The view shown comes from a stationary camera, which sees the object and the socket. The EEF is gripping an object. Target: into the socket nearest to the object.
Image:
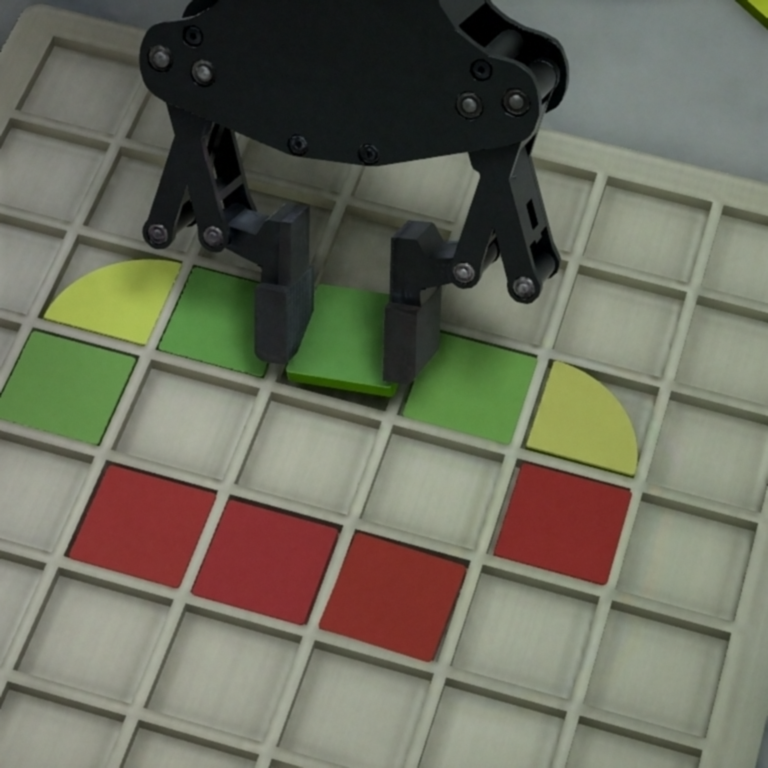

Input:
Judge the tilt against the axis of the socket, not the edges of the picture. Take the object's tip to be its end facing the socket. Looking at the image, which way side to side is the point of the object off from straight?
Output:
Right

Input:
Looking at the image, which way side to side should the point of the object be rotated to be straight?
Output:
Left

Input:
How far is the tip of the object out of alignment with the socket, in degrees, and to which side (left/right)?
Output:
10.7 degrees, right

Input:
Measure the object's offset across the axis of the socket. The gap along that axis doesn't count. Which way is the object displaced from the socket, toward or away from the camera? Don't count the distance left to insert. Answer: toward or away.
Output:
toward

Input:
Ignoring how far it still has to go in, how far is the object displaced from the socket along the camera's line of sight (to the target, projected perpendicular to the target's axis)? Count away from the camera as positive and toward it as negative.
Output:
-0.7 mm

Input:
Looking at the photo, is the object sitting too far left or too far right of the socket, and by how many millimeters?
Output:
Too far right, 2.1 mm

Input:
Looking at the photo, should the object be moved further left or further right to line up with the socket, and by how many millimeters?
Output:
Further left, 2.1 mm

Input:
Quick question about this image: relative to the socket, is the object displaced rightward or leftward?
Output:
It's displaced rightward.
